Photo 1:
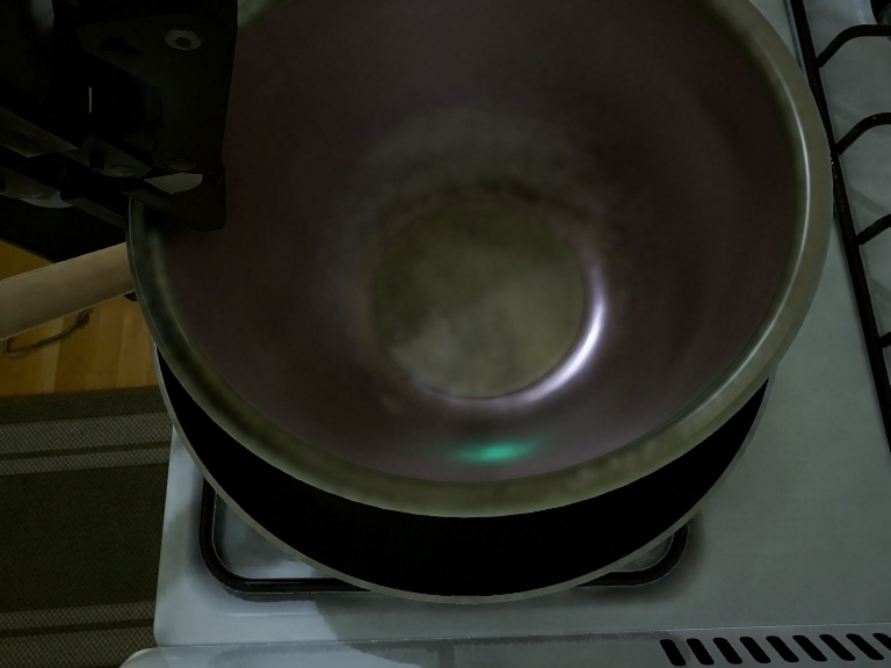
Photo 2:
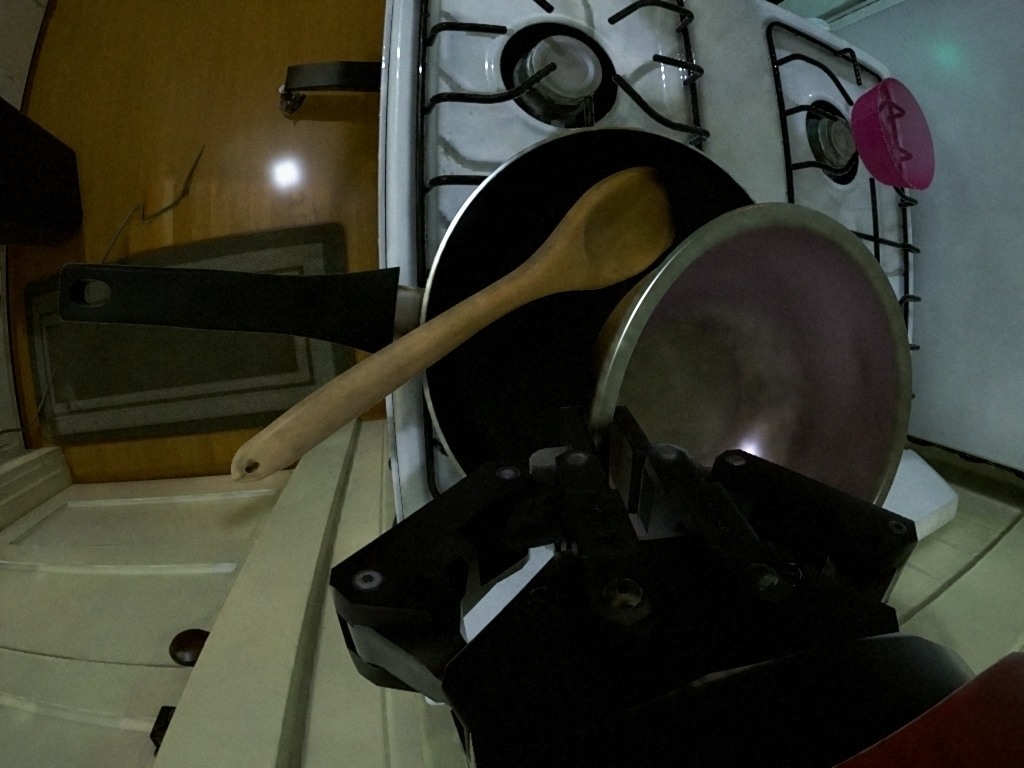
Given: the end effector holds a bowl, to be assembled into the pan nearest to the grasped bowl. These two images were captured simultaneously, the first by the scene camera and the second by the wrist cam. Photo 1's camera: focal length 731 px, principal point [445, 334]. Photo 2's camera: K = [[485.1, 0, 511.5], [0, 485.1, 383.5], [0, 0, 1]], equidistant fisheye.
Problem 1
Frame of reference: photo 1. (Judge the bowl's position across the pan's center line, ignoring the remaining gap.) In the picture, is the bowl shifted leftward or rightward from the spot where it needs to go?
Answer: It's shifted rightward.
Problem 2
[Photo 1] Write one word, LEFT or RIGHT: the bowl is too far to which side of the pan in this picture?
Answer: RIGHT
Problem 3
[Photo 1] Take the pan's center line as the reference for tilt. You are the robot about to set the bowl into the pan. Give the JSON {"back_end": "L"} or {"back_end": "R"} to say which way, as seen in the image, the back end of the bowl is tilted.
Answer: {"back_end": "L"}
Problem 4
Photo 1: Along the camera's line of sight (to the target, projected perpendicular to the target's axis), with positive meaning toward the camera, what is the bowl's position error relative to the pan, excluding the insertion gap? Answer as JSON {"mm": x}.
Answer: {"mm": 25.4}
